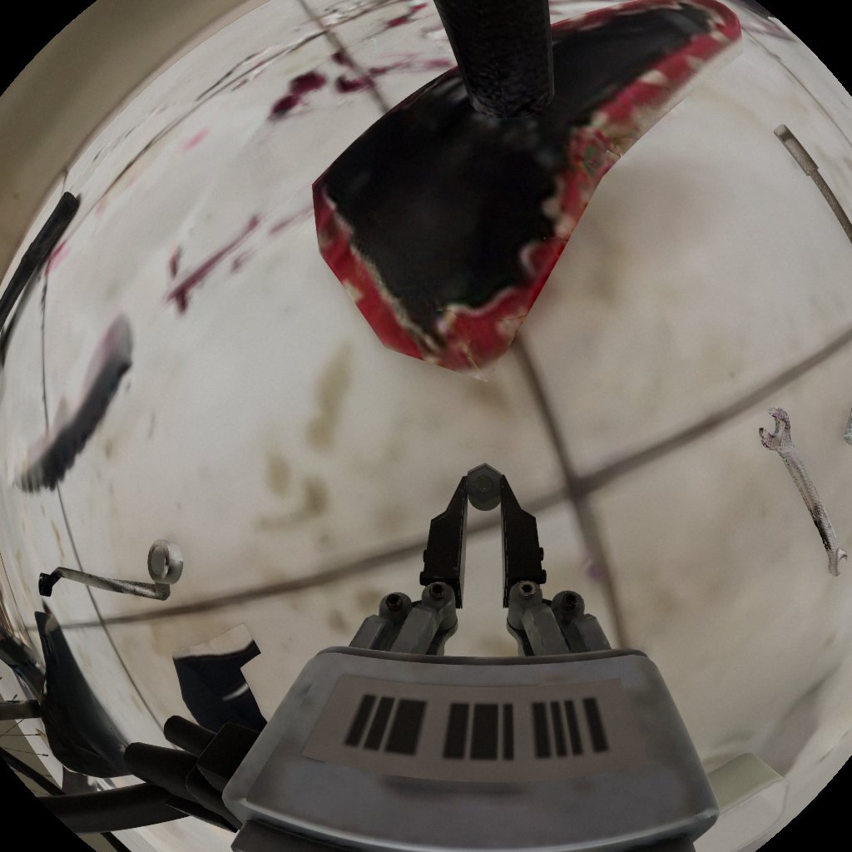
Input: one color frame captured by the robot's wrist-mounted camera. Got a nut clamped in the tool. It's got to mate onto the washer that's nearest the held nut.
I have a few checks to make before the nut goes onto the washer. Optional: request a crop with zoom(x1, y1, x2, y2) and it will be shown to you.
zoom(430, 410, 540, 520)
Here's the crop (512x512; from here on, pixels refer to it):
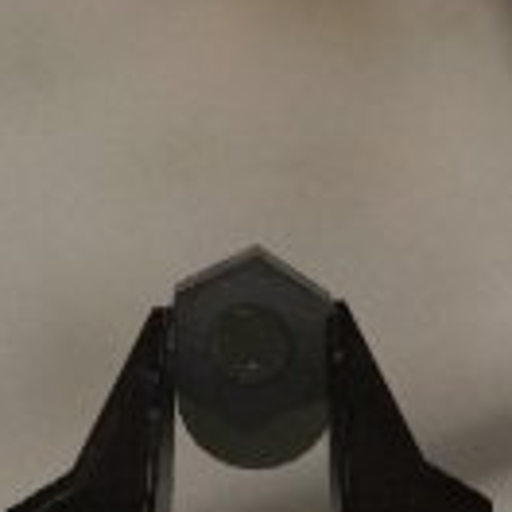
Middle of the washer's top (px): (256, 391)
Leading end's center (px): (250, 330)
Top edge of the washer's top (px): (257, 311)
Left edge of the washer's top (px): (175, 390)
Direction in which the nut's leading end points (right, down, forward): [0.16, -0.06, 0.99]

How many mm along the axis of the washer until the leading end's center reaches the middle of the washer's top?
Hard to tell when looking along the axis: about 0 to 9 mm. A side view would settle it.
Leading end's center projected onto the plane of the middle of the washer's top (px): (251, 328)

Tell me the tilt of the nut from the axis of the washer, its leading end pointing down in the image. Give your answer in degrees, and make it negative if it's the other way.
-4

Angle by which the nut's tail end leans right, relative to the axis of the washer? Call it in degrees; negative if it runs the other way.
2

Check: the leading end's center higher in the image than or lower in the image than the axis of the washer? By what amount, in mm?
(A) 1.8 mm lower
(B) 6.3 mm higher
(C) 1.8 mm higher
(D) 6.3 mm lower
B

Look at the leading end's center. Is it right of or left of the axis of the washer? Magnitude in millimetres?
Left, 0.6 mm
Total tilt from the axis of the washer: 4°
